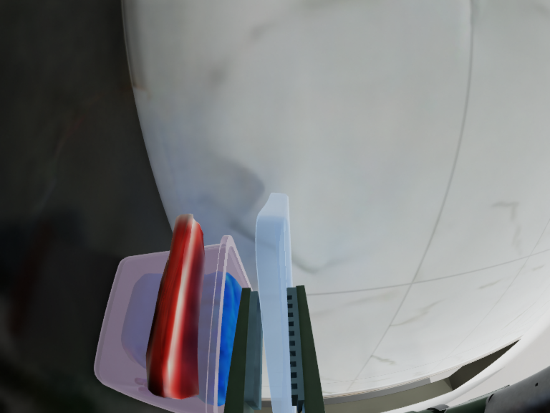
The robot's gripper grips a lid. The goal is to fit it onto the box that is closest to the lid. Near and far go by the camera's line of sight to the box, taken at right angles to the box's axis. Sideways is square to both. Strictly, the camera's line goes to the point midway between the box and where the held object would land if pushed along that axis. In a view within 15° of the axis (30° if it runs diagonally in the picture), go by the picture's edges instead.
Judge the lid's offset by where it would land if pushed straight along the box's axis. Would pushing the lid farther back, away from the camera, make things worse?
No
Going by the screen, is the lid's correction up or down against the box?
The correction is down on the screen.
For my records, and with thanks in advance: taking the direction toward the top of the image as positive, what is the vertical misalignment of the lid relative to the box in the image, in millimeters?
+15.8 mm
